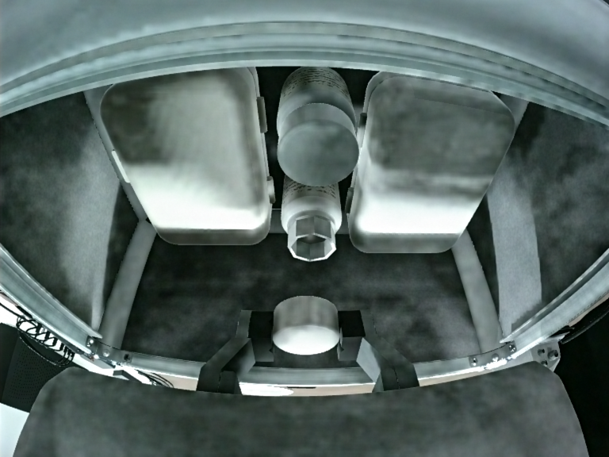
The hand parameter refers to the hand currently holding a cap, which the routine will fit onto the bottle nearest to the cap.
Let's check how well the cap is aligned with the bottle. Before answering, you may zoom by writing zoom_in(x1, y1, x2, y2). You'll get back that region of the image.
zoom_in(200, 160, 380, 340)
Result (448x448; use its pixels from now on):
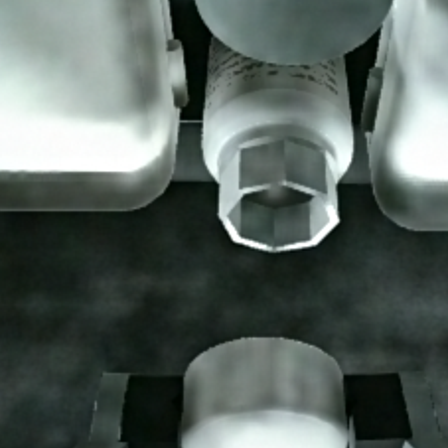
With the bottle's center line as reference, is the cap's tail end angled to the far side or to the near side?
near side
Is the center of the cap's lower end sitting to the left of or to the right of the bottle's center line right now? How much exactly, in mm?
3.2 mm left
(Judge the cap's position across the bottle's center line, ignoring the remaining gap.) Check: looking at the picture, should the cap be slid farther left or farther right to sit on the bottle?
Farther right
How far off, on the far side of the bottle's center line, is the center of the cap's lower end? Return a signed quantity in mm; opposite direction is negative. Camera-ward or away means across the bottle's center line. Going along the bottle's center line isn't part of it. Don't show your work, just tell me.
7.1
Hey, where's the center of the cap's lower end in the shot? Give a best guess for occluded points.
(263, 383)
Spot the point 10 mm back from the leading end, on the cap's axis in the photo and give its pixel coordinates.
(264, 429)
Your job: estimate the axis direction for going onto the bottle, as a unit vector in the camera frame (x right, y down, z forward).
[0.00, -0.76, 0.65]
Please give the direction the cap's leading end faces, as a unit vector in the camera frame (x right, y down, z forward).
[-0.01, -0.65, 0.76]
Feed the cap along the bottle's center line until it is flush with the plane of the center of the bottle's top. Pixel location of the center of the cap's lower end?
(263, 238)
